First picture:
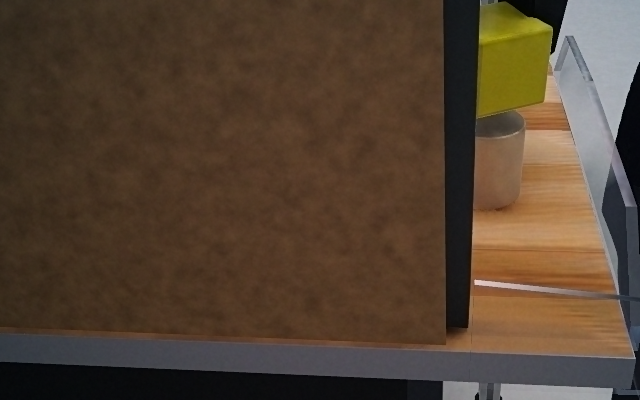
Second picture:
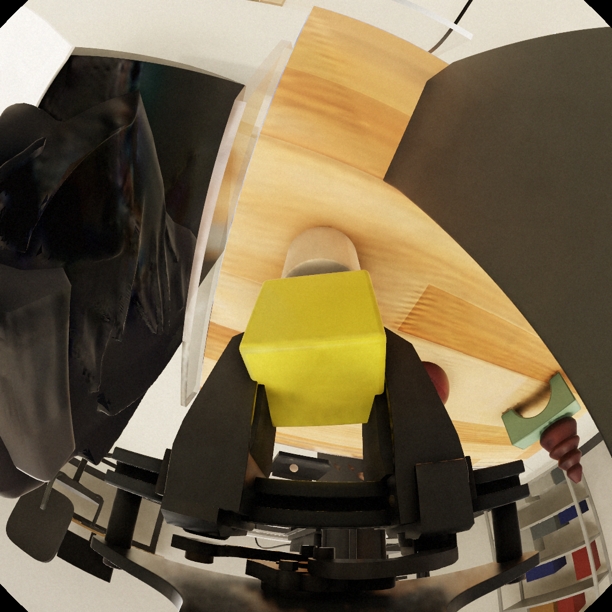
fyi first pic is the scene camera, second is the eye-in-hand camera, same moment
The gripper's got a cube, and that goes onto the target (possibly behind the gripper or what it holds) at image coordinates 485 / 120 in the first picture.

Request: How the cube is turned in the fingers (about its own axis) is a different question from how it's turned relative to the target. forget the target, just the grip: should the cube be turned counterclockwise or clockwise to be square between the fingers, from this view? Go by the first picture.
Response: clockwise
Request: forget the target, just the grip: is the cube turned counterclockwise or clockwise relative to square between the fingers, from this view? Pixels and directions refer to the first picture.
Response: counterclockwise
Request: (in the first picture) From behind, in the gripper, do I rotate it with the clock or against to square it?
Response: with
